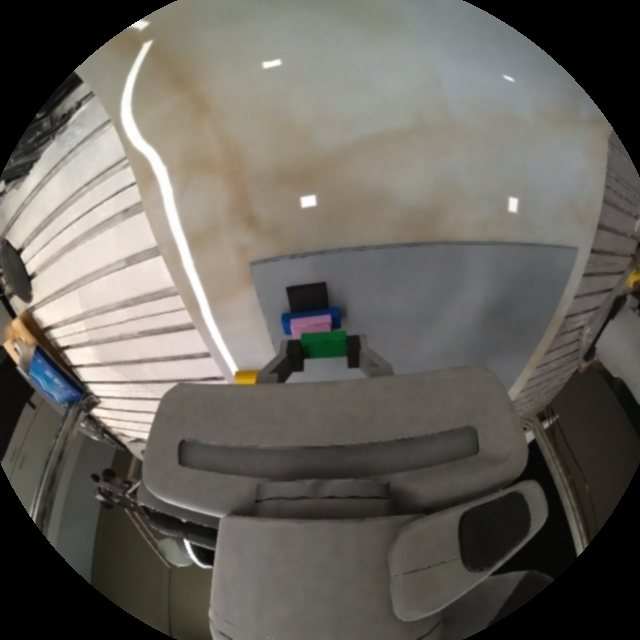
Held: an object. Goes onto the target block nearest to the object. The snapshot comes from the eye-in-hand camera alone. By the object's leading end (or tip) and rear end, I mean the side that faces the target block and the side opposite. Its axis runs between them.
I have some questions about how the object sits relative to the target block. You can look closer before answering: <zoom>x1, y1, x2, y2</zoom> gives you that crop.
<zoom>260, 280, 360, 380</zoom>
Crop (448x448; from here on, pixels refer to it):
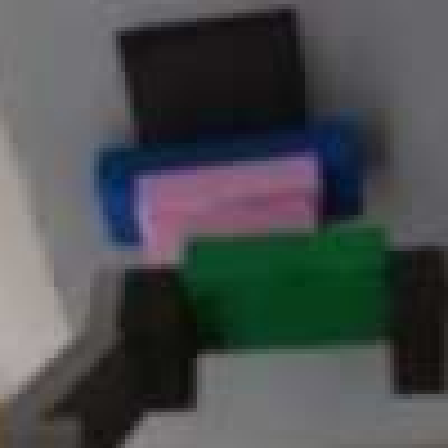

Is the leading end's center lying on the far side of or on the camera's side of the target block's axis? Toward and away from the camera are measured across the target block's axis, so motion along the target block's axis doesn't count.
Camera's side

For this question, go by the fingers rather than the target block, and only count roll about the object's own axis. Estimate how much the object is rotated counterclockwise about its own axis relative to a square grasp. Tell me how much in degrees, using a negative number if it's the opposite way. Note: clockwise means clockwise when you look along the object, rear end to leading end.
-1.6

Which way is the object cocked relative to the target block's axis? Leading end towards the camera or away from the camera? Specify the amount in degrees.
Away, 1.1°

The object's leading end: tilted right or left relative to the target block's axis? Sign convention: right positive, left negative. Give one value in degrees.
3.7
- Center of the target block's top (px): [234, 241]
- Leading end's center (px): [287, 270]
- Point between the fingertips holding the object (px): [288, 281]
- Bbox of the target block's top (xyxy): [142, 200, 321, 280]
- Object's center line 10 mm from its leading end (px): [288, 313]
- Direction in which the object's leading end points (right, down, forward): [0.00, -0.61, 0.80]
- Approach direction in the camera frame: [-0.06, -0.62, 0.78]
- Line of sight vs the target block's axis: 41.4°
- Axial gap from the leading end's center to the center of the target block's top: 14.2 mm
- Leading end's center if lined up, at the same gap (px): [237, 298]
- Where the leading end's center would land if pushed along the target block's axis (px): [280, 214]
